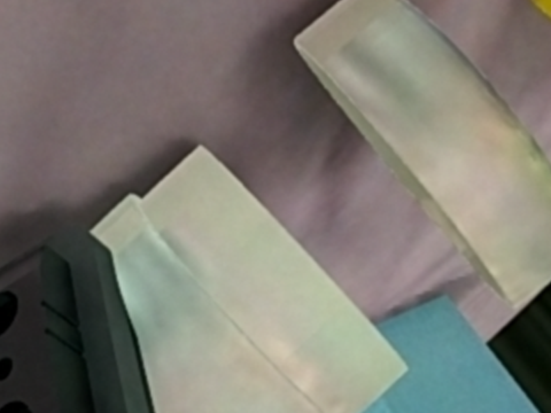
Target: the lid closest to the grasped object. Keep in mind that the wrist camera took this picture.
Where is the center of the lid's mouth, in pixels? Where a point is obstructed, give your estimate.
[403, 175]
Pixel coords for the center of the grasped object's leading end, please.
[303, 257]
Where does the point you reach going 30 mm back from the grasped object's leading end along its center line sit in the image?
[160, 389]
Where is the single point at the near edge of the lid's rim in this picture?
[410, 169]
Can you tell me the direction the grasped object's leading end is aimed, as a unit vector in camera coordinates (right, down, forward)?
[0.73, -0.68, 0.03]
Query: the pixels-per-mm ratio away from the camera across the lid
0.3
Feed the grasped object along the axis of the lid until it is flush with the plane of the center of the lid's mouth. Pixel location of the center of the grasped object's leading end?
[402, 176]
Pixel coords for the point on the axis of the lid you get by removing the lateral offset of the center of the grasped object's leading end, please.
[300, 260]
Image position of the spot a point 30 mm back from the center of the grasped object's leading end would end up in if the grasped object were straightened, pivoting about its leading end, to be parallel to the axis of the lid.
[157, 374]
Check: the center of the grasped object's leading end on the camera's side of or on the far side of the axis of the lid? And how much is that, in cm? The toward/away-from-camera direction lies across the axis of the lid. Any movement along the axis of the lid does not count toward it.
Can't tell exactly from this view: probably between 0.20 cm to the camera's side and 2.30 cm to the far side. I'd look again from closer, or from another side.
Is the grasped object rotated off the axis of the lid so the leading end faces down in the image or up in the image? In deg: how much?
up, 4 degrees
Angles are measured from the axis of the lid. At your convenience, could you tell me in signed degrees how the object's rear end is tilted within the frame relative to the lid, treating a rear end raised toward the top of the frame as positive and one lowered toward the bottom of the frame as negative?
-4°
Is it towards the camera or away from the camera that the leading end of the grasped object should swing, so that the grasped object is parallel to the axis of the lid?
towards
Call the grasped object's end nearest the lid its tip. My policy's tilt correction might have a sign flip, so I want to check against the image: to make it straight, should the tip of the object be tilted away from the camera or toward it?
The tip should be tilted toward the camera.
